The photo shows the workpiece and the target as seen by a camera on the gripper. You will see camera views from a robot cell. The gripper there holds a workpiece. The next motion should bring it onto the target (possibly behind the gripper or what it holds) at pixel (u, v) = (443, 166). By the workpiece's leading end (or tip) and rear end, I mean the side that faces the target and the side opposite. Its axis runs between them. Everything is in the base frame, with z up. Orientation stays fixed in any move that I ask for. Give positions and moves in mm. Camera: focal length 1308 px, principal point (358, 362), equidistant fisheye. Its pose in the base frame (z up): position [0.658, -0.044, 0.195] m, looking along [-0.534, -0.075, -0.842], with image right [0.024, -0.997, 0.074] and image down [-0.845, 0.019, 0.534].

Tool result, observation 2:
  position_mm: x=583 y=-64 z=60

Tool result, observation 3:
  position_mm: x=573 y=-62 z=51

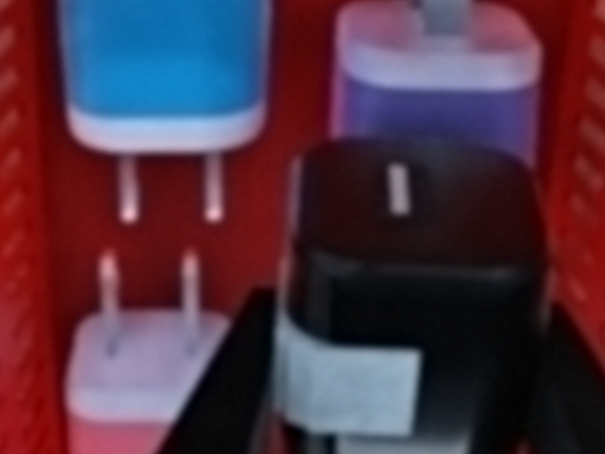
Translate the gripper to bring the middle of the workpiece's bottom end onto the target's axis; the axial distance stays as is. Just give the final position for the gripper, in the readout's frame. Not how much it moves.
x=583 y=-68 z=51
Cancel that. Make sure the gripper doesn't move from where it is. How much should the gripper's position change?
x=0 y=0 z=0
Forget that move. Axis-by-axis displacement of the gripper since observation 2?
x=-10 y=2 z=-9
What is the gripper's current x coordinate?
573 mm
